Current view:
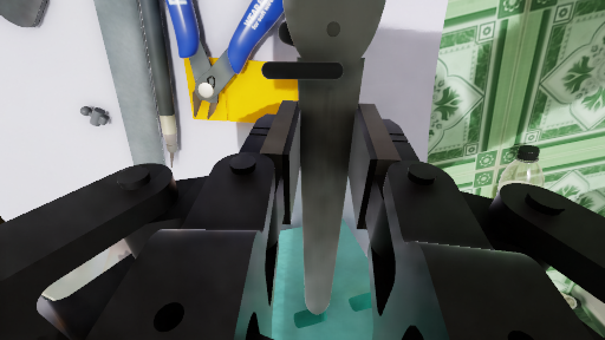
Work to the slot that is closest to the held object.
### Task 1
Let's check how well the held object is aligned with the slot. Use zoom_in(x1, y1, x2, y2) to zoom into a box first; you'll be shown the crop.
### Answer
zoom_in(260, 220, 380, 340)
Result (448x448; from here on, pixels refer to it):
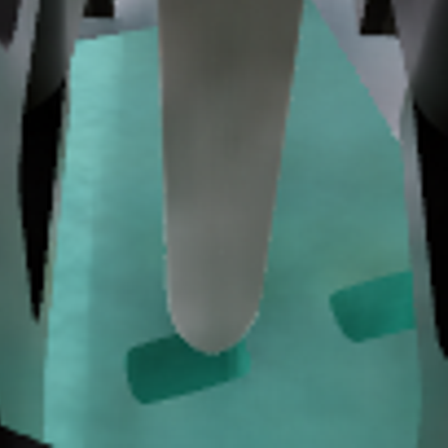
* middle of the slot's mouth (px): (187, 361)
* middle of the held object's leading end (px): (211, 344)
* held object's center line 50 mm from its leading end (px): (224, 71)
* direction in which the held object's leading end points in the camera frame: [0.00, 0.88, 0.48]
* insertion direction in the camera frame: [0.00, 0.86, 0.52]
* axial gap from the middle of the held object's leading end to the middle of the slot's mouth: 12.6 mm
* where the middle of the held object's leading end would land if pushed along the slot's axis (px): (208, 395)
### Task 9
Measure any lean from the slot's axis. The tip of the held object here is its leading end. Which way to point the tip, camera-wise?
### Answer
Away from the camera.
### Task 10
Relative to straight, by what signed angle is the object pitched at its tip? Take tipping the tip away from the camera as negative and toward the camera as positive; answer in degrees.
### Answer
+2°
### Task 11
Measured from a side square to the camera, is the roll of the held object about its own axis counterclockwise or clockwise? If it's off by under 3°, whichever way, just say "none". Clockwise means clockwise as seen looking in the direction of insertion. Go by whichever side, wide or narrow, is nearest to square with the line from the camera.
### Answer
counterclockwise
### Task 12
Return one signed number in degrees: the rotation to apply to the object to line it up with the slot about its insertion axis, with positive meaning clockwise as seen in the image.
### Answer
-15
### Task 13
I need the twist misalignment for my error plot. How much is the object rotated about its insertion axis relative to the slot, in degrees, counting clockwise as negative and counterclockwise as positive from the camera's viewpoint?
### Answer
-15°
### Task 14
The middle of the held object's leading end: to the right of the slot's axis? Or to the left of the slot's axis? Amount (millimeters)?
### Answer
right, 3.2 mm
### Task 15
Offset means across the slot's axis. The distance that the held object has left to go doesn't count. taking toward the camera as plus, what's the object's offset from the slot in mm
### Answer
+4.5 mm
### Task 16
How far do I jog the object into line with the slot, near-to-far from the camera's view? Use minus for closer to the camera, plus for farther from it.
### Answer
+4.5 mm
